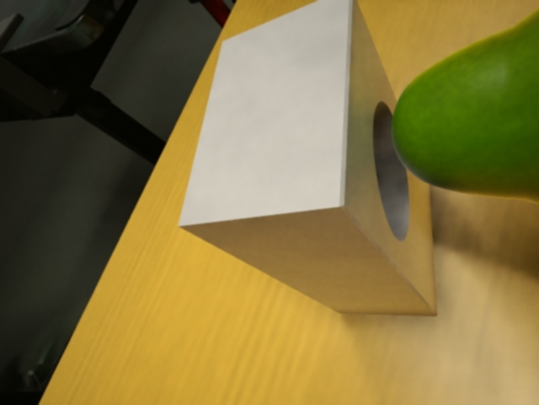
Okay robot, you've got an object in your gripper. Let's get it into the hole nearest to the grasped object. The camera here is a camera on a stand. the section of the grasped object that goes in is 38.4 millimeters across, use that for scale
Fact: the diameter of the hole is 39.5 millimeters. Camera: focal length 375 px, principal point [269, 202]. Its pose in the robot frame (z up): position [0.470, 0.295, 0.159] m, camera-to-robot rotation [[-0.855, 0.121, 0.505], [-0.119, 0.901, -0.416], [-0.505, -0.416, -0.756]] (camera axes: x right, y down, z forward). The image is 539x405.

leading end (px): [396, 135]
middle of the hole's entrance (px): [393, 171]
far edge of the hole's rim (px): [405, 166]
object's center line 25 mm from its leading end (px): [508, 117]
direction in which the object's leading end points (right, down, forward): [-0.82, 0.06, 0.57]
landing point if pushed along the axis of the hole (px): [383, 137]

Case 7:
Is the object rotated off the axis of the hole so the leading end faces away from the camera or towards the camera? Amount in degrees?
away, 5°

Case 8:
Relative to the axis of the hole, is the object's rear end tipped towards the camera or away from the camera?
towards

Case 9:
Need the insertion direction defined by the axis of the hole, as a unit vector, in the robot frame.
[1.00, 0.00, 0.00]

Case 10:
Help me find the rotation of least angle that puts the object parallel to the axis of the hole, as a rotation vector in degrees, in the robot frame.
[0, -3, 5]

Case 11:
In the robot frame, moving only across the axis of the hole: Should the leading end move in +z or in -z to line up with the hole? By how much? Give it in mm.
-z, 10 mm

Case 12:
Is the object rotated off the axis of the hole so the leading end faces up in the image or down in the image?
up

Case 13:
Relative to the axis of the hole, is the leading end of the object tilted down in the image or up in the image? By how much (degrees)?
up, 3°

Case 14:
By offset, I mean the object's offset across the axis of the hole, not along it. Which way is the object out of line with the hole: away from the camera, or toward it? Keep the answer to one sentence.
It is out of line toward the camera.

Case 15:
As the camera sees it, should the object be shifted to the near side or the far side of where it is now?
the far side
